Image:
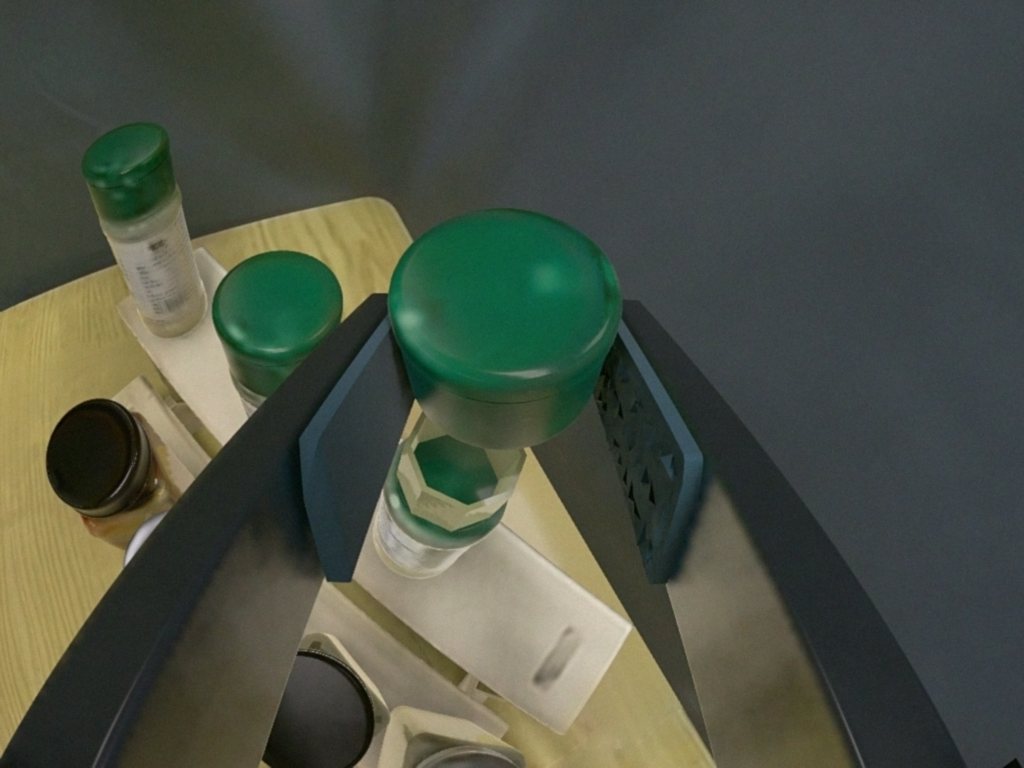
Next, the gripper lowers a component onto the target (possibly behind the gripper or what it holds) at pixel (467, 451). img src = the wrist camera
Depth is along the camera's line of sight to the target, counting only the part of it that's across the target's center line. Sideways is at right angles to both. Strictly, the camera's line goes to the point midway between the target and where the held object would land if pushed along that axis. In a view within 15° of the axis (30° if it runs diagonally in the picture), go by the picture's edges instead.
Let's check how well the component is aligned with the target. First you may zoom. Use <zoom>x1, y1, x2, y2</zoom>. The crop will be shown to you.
<zoom>330, 220, 720, 610</zoom>
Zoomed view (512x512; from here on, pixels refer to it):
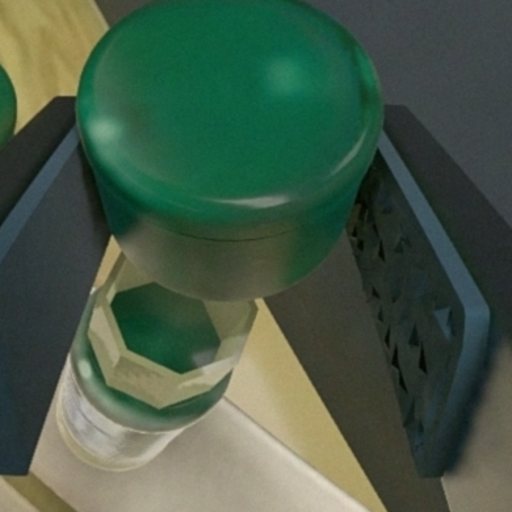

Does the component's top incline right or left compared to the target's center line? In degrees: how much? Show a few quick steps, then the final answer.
Leading end at (226, 188)
20 mm back along its center line: (230, 97)
If it were straight, that would be at (274, 99)
The difference has a component of 39.6 px left
At about 8.67 px/mm, that's 39.6 / 8.67 = 4.6 mm
Its top leans asin(4.6 / 20) = 13° that way, so its leading end points right
Answer: Left, 13 degrees

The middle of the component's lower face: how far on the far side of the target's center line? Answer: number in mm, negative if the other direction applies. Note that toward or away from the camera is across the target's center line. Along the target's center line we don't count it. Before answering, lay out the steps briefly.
Leading end at (226, 188), target at (180, 303)
Gap along the axis ≈ 30.0 mm
Pushed straight on, it lands at (180, 276)
Its miss has a component of 24.1 px to the far side
Scale that way ≈ 5.06 px/mm
Offset = 24.1 / 5.06 = 4.8 mm
Answer: 4.8

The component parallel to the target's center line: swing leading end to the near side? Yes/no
Yes

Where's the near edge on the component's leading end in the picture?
(172, 292)

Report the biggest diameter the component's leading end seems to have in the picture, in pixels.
244 px

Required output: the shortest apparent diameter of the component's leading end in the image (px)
207 px

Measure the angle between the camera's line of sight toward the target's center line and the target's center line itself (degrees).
25 degrees

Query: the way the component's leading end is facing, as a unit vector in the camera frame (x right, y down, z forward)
[-0.03, 0.49, 0.87]

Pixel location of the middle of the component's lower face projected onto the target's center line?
(227, 221)

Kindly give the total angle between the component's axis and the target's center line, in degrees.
15 degrees
